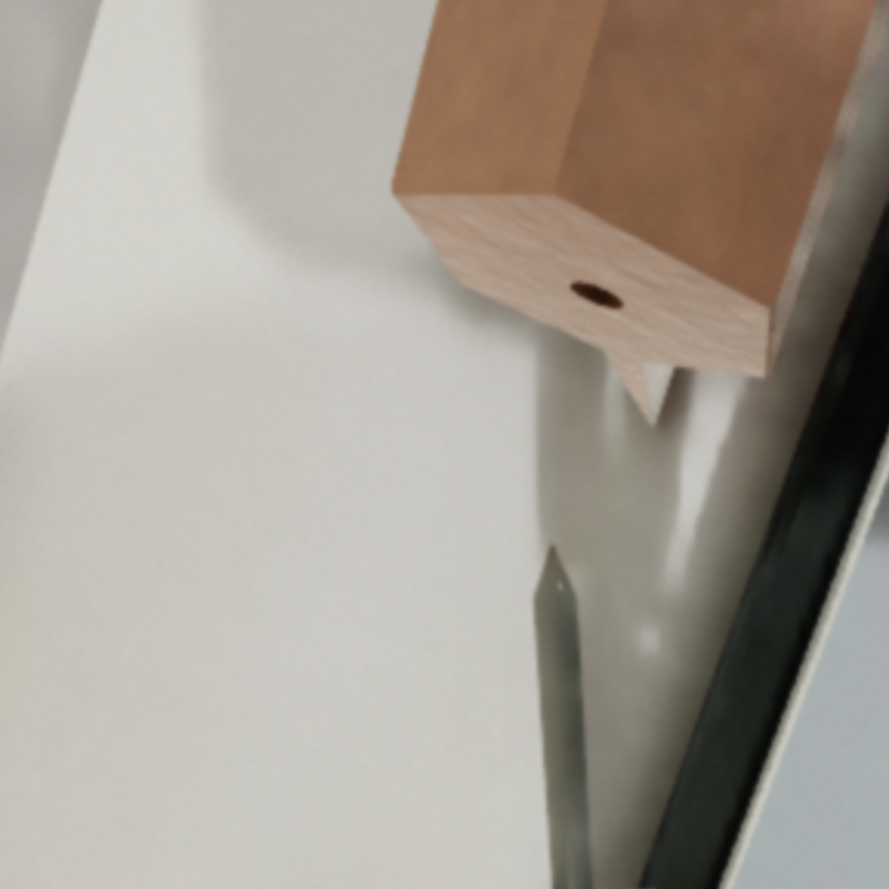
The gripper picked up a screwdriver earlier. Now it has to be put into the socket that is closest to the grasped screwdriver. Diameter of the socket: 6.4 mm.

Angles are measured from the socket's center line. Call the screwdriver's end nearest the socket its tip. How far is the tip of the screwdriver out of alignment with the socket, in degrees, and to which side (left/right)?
21 degrees, left
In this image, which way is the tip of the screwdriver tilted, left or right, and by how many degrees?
Left, 21 degrees
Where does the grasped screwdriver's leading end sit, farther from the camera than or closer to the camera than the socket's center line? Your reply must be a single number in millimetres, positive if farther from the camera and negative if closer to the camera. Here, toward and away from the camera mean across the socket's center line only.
2.2
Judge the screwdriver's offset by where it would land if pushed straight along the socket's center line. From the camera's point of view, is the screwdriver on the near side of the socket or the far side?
The far side.
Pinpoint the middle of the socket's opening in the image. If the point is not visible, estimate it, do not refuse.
(596, 295)
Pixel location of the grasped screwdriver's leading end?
(551, 539)
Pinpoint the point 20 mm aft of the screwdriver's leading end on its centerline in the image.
(560, 701)
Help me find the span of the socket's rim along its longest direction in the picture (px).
57
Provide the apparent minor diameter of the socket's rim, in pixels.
17
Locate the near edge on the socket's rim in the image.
(599, 286)
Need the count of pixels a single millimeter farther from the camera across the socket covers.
2.7
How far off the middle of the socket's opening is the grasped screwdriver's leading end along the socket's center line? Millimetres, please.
27.3 mm
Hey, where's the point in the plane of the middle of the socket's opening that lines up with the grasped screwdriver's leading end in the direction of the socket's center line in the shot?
(621, 311)
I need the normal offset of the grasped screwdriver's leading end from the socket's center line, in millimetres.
3.8
